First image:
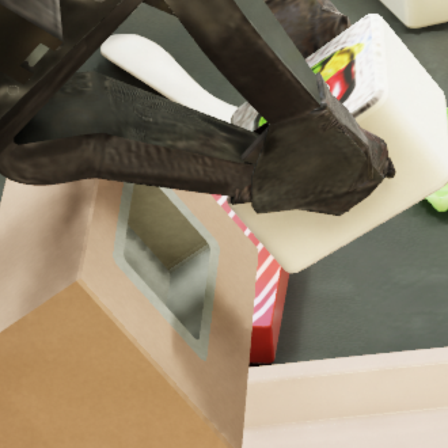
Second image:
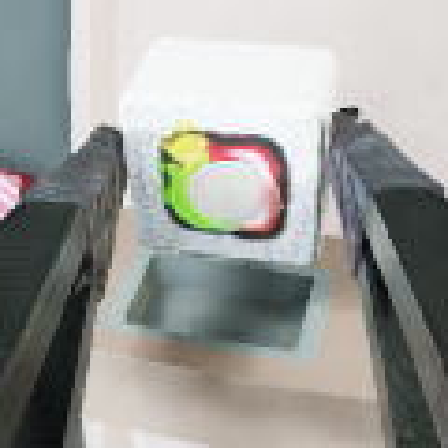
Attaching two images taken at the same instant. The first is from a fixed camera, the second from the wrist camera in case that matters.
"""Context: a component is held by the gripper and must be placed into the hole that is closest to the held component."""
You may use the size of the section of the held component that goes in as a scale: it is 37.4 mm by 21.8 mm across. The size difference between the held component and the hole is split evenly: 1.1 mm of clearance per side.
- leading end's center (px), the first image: (257,195)
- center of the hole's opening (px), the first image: (167,251)
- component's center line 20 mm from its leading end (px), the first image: (340,142)
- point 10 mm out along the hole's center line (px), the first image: (207,224)
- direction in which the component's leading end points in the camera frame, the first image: [-0.79, 0.52, 0.31]
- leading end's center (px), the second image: (235,227)
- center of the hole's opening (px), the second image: (220,299)
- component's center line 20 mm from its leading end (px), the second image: (234,149)
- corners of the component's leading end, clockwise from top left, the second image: (164,187), (326,205), (314,272), (138,250)
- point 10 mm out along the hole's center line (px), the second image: (219,268)
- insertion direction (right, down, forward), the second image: [0.08, 0.81, 0.59]
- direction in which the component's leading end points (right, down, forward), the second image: [0.07, 0.81, 0.58]
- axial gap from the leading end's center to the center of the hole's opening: 23.2 mm
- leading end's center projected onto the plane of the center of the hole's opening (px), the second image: (236,303)
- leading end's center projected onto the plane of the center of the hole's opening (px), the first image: (164,258)
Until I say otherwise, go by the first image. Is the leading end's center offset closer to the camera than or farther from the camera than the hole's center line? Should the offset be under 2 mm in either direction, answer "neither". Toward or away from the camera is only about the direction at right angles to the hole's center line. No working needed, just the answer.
closer
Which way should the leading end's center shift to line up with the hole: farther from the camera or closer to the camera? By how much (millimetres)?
3.8 mm farther
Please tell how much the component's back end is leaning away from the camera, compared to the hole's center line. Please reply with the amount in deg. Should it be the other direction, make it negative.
0
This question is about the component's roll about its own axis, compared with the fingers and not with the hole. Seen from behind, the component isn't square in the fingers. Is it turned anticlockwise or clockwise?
clockwise
